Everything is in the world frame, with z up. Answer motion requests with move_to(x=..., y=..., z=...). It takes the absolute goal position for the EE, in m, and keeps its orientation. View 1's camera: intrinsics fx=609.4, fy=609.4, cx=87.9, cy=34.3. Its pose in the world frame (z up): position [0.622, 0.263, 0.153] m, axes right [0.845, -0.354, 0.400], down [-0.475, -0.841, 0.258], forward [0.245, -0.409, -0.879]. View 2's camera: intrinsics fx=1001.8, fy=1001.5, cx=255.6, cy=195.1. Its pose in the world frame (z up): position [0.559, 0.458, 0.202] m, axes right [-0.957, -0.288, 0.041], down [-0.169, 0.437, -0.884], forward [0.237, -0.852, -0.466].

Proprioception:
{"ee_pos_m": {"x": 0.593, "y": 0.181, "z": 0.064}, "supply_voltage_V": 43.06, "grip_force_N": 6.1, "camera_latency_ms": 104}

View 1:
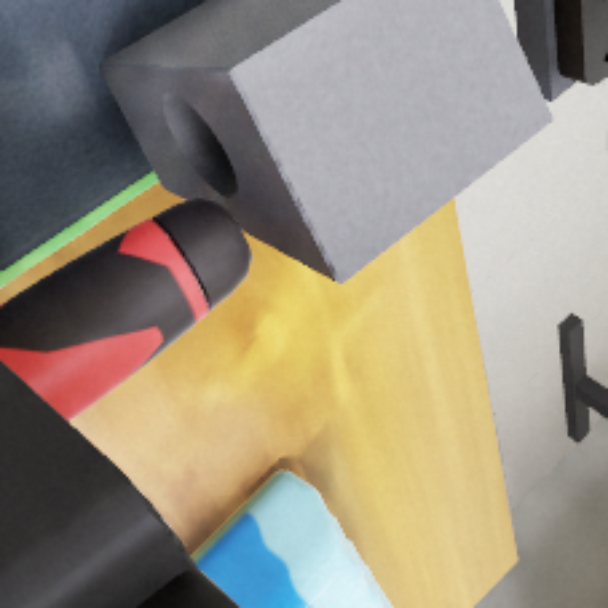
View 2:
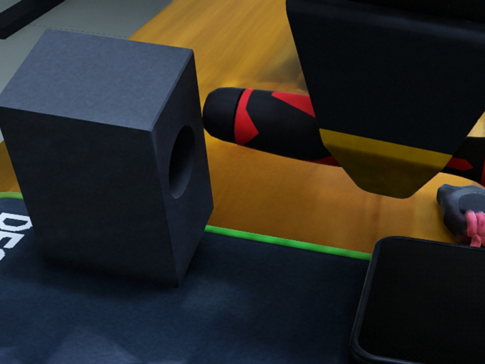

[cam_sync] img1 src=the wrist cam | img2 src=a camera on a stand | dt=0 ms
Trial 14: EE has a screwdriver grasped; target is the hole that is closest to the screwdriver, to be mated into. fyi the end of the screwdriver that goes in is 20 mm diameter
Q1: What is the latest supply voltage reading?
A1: 43.06 V

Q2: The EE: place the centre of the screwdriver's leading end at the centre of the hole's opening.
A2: move_to(x=0.598, y=0.187, z=0.047)
